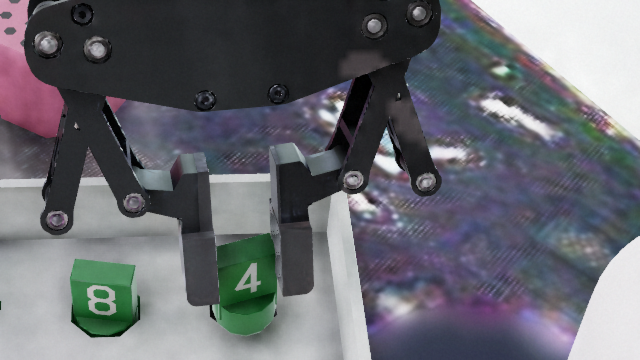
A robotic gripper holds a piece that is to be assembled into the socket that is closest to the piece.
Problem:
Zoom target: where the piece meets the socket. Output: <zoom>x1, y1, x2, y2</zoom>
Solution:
<zoom>170, 200, 330, 360</zoom>
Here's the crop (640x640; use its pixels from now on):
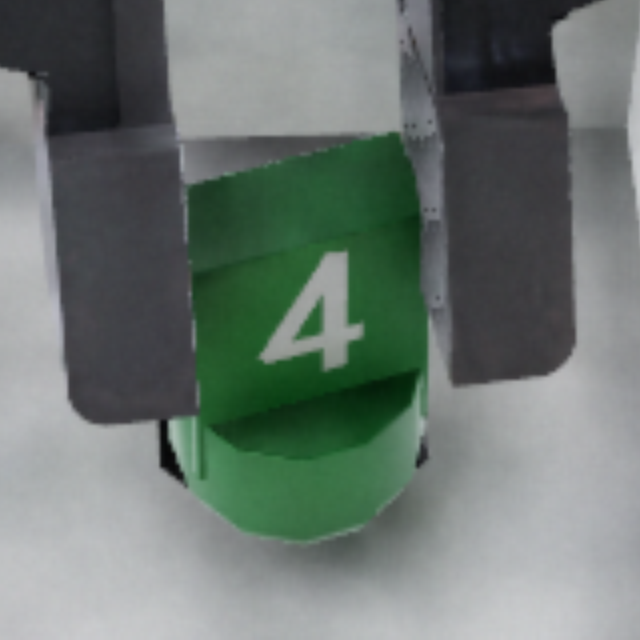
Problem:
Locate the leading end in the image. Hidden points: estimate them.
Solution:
(297, 453)
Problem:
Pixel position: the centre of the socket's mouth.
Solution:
(290, 417)
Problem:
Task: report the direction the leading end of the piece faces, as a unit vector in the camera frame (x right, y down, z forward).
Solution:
[-0.04, 0.65, 0.76]
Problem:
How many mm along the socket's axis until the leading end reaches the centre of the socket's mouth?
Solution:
3.3 mm
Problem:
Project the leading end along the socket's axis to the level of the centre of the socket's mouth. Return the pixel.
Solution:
(296, 482)
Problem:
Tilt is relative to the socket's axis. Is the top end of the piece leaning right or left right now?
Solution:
Left
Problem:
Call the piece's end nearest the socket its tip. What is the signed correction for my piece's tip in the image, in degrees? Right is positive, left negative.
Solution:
-2°
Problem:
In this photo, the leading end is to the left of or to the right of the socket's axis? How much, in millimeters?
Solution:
right, 0.6 mm
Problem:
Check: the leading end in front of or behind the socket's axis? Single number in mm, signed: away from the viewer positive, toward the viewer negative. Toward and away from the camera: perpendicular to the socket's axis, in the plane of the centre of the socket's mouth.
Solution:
-5.2
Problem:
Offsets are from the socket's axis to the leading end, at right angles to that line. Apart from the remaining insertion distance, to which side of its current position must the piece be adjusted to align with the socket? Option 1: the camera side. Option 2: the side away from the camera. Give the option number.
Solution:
2
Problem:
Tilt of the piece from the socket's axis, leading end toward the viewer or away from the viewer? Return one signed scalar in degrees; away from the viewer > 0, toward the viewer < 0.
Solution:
1
